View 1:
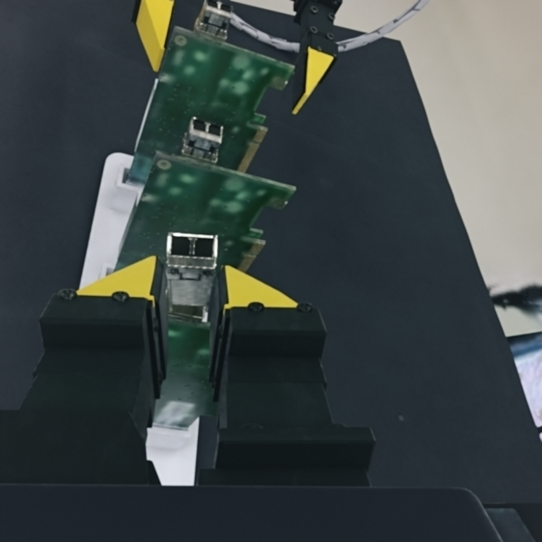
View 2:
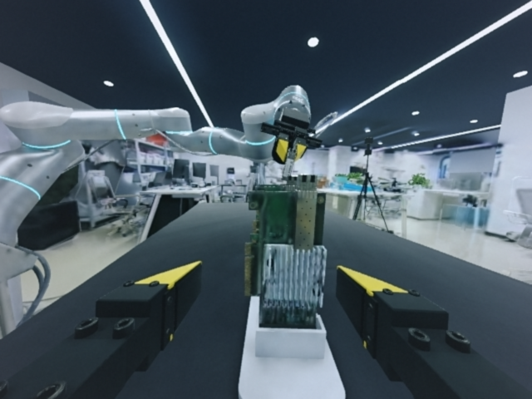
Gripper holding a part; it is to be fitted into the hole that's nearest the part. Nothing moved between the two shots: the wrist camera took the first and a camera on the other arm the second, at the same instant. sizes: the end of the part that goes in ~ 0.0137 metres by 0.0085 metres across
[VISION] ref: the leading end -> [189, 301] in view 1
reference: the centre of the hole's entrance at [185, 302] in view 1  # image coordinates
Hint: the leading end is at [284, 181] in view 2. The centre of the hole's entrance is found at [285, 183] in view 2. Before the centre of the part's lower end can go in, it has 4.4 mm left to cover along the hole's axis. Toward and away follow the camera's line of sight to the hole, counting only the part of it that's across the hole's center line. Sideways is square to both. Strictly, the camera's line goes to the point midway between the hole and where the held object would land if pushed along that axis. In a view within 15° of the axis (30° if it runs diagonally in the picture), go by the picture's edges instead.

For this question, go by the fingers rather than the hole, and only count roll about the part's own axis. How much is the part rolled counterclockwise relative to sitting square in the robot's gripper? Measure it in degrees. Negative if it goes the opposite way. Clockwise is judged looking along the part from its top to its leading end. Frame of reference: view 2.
-1

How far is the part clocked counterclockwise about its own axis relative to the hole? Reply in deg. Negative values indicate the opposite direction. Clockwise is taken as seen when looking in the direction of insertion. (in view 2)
3

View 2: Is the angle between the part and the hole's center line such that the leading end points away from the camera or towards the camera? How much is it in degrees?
towards, 16 deg

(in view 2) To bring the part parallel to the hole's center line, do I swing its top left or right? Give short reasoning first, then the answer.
Leading end at [284, 181]
50 mm back along its center line: [291, 153]
If it were straight, that would be at [286, 150]
The difference has a component of 6.0 px right
At about 0.6 px/mm, that's 6.0 / 0.6 = 10.0 mm
Its top leans asin(10.0 / 50) = 12° that way, so its leading end points left
=> left

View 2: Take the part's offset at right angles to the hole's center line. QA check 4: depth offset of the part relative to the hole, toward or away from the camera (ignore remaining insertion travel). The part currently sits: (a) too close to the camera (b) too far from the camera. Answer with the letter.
b
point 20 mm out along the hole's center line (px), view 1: [200, 276]
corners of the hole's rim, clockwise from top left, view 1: [167, 287], [204, 294], [202, 318], [165, 310]
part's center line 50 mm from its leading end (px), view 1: [191, 255]
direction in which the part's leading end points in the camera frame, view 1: [-0.14, 0.30, 0.94]
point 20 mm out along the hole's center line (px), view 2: [285, 171]
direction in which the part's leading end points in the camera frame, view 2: [-0.25, 0.96, -0.12]
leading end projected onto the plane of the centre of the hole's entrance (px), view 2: [284, 183]
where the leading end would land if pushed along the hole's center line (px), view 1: [185, 306]
